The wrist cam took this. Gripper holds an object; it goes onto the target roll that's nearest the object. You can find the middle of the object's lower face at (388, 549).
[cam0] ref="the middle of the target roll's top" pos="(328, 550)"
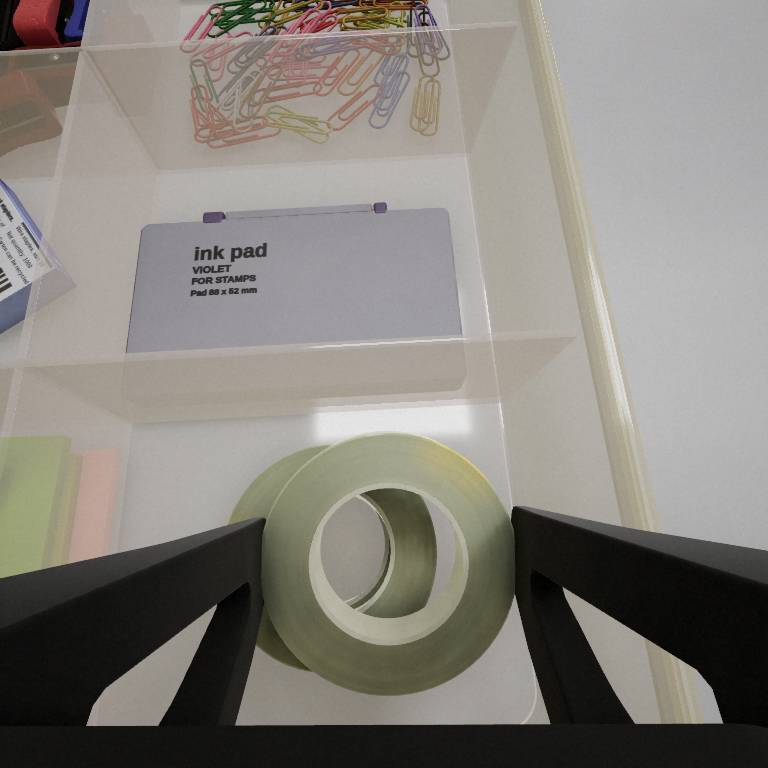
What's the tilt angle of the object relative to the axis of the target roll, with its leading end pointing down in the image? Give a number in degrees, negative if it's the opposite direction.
-16
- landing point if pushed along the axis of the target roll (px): (388, 549)
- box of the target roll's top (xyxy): [220, 446, 437, 673]
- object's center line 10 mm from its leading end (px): (388, 563)
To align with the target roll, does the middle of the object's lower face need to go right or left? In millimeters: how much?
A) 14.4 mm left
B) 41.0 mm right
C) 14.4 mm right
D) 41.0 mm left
A
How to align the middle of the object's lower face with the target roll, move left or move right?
left
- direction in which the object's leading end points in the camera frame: [-0.01, 0.05, 1.00]
